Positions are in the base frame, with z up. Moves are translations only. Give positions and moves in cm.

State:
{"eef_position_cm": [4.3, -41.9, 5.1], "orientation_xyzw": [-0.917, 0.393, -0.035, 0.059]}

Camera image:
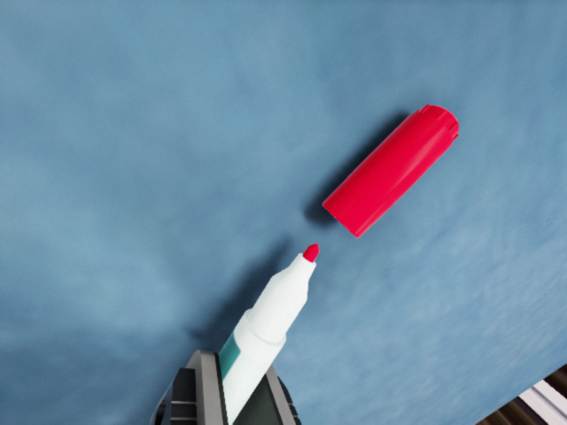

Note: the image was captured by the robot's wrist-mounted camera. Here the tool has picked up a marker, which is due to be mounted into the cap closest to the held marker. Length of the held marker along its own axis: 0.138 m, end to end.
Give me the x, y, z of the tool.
[4.3, -41.9, 5.1]
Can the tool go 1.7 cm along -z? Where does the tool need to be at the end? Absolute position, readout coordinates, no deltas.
[4.3, -41.9, 3.4]
